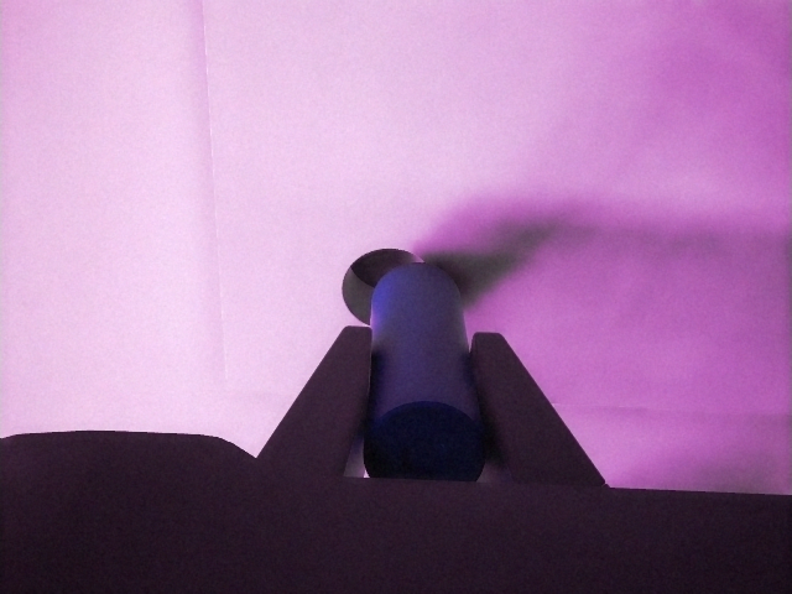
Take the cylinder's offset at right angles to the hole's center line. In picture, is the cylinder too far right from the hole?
Yes
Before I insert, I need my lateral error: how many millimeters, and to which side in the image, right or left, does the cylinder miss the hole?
5 mm, right
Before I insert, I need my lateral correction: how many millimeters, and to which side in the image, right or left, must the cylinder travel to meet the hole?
5 mm, left
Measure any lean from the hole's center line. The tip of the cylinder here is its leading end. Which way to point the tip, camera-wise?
Toward the camera.
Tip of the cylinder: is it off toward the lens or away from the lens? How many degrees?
Away from the lens, 9°
